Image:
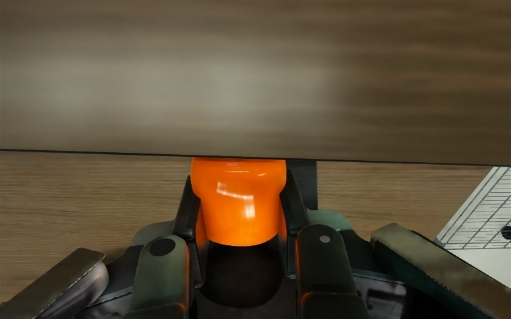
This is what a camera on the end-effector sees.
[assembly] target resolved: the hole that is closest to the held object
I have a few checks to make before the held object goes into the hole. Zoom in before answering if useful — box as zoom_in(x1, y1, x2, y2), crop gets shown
zoom_in(110, 79, 350, 319)
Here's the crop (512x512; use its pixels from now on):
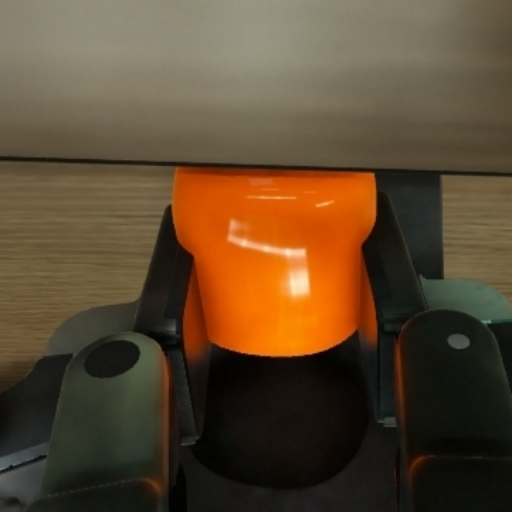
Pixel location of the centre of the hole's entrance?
(277, 397)
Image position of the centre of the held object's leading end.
(282, 299)
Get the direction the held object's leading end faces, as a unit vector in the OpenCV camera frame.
[0.05, 0.86, 0.50]
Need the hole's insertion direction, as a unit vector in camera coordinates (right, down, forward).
[0.03, 0.75, 0.66]
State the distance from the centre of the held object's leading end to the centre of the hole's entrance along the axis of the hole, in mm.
20.0 mm
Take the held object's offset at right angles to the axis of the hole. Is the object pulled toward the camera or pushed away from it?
pushed
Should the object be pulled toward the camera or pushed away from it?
pulled
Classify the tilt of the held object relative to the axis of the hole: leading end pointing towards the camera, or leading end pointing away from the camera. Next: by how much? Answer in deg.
towards, 11.6°
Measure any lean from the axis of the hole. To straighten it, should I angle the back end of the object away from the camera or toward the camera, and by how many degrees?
Toward the camera, 11.6 degrees
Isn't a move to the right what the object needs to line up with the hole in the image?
No
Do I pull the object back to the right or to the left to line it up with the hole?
left
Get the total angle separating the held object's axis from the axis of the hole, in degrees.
11.6°
